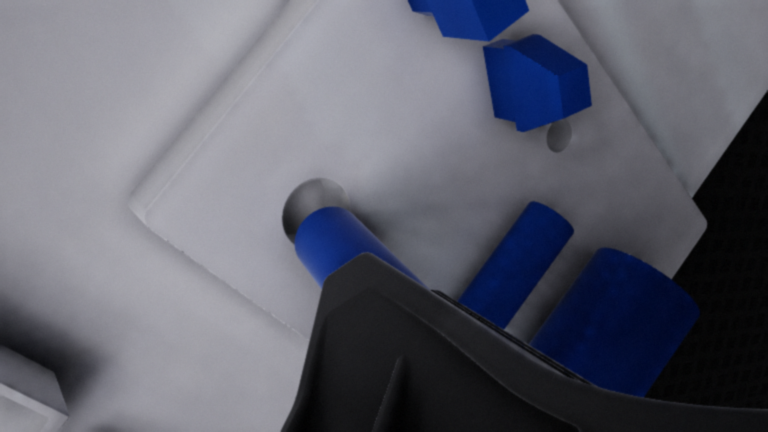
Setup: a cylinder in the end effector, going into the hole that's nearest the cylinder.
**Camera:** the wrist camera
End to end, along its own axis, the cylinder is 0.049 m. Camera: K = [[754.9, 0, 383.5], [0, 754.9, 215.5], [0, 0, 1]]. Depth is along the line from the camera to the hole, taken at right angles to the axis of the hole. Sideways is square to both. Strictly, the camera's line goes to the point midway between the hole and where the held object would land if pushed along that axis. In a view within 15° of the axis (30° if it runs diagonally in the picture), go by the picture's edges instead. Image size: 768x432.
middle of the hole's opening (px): (317, 214)
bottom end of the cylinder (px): (327, 238)
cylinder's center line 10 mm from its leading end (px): (343, 256)
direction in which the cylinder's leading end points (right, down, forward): [-0.39, -0.35, 0.85]
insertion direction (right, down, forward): [-0.51, -0.25, 0.82]
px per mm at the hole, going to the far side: 3.8
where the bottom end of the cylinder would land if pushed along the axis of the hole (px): (320, 234)
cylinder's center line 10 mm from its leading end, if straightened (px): (348, 251)

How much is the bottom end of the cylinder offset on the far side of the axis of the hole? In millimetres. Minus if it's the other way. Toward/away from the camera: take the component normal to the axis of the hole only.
3

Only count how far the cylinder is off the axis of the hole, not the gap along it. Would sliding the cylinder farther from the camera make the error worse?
Yes

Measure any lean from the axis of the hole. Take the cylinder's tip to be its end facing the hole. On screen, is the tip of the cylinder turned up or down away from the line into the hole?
up

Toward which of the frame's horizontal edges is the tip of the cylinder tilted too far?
Toward the top edge

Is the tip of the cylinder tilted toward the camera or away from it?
away

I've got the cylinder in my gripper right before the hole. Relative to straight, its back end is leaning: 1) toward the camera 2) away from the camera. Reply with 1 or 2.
1
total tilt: 9°
